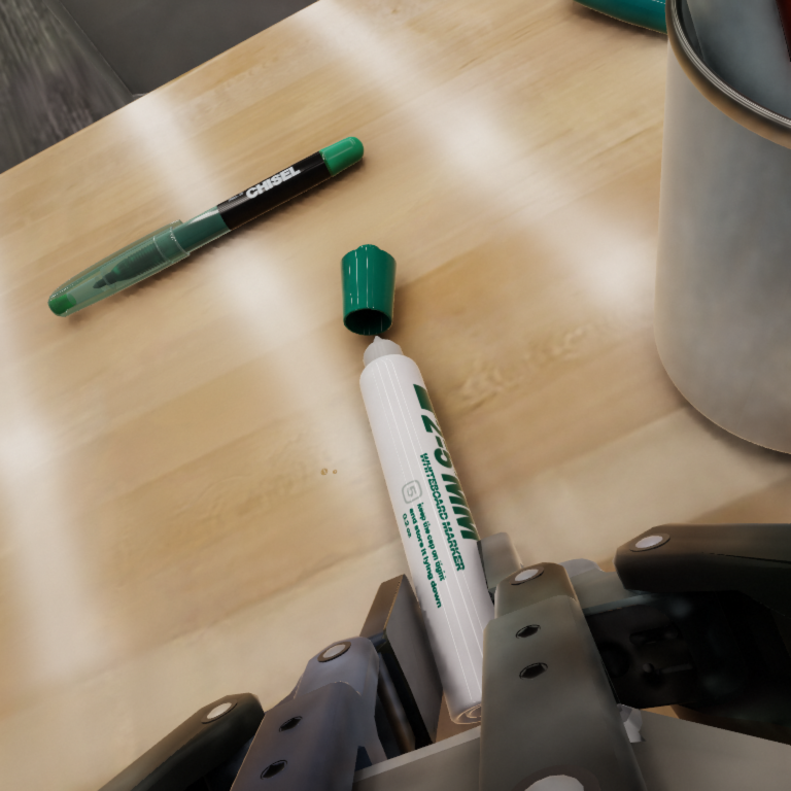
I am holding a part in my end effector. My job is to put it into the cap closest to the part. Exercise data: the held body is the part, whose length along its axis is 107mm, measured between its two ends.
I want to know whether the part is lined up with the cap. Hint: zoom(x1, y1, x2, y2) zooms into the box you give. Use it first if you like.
zoom(240, 230, 480, 470)
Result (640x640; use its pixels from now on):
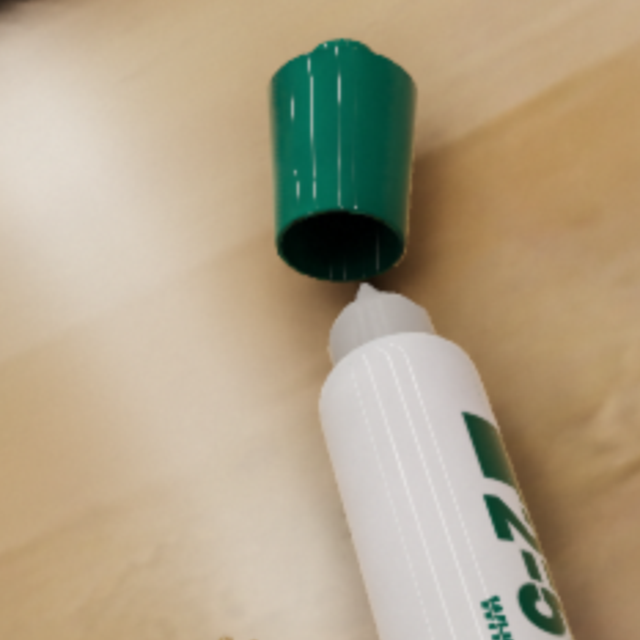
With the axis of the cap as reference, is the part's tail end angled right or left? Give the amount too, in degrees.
right, 13 deg
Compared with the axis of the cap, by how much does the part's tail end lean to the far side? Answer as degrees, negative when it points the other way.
-12
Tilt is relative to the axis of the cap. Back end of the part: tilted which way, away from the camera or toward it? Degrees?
Toward the camera, 12°
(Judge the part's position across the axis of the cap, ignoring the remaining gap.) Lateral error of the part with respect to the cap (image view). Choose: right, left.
Right
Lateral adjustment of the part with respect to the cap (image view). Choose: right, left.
Left
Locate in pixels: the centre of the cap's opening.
[340, 247]
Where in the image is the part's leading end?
[364, 286]
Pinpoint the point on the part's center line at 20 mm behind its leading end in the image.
[405, 417]
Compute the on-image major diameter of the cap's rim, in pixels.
119 px
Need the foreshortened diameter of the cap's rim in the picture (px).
68 px
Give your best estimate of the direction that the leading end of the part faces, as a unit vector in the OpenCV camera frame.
[-0.24, -0.75, 0.62]
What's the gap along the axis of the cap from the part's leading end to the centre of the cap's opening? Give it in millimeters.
5.1 mm
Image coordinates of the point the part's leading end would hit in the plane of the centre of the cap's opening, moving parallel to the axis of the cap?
[364, 248]
